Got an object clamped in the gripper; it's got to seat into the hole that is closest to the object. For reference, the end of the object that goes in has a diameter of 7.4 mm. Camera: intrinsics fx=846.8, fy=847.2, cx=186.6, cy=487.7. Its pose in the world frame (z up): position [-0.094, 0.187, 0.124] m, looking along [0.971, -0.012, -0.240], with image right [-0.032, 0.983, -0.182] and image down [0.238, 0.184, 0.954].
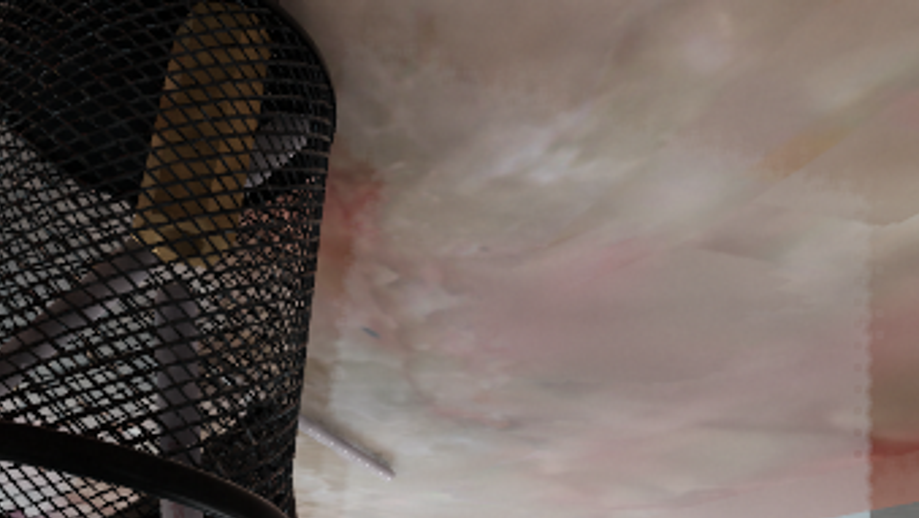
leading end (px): (174, 282)
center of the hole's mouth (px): (181, 242)
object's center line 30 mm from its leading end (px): (180, 456)
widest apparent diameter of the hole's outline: 48 px
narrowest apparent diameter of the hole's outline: 25 px
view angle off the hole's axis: 60°
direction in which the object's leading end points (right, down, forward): [-0.03, -1.00, -0.02]
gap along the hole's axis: 9 mm
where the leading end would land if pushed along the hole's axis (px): (184, 237)
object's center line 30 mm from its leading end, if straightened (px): (140, 446)

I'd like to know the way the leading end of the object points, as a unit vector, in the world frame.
[-0.25, -0.22, -0.94]

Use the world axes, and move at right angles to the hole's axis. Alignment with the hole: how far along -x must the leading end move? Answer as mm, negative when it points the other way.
-2

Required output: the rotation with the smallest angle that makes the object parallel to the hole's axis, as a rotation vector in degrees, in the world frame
[13, -15, 0]

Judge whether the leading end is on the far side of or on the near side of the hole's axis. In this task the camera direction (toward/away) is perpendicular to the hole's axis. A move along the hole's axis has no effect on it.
near side

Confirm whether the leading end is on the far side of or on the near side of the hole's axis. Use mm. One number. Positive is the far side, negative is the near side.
-2

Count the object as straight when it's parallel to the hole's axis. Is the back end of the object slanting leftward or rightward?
It slants rightward.

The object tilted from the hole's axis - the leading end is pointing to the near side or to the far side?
near side

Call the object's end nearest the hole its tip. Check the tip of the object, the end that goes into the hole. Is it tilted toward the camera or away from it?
Toward the camera
